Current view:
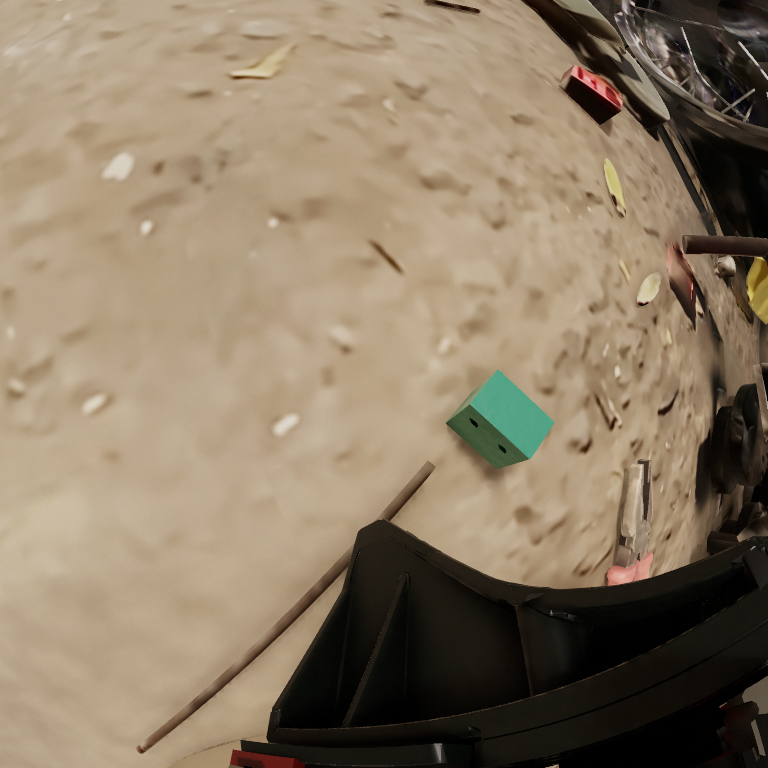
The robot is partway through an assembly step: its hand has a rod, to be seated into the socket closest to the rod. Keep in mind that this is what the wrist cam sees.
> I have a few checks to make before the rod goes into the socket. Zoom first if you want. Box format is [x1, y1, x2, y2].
[360, 370, 520, 530]
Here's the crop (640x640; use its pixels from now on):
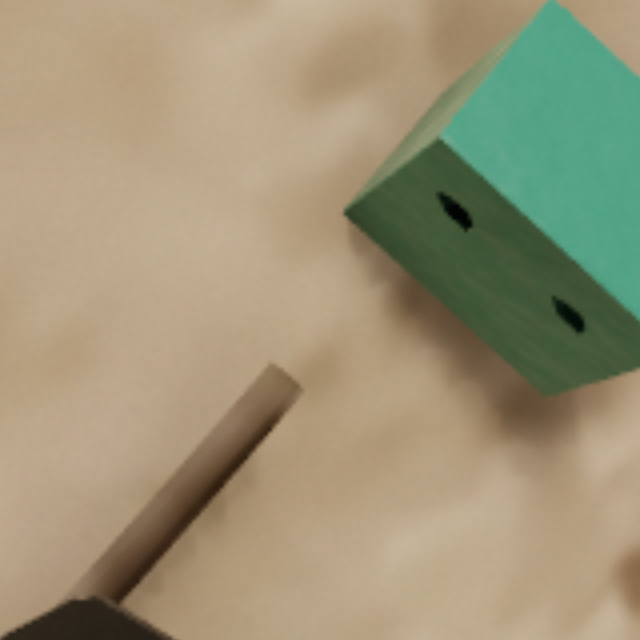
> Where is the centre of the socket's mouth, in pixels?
(454, 210)
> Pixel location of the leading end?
(291, 379)
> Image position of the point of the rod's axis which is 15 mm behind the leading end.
(184, 502)
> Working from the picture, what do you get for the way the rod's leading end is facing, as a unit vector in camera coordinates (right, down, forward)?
[0.66, -0.70, 0.25]
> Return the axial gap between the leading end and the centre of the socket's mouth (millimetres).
23.6
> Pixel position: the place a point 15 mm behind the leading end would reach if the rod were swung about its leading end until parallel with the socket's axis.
(186, 501)
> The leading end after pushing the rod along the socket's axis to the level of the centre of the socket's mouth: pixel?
(440, 199)
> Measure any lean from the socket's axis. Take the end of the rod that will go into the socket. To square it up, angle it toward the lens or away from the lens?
Away from the lens
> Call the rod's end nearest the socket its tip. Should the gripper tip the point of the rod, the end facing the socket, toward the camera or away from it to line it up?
Away from it
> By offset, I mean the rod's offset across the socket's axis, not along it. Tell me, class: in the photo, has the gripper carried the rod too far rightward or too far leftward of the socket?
It has carried it too far leftward.
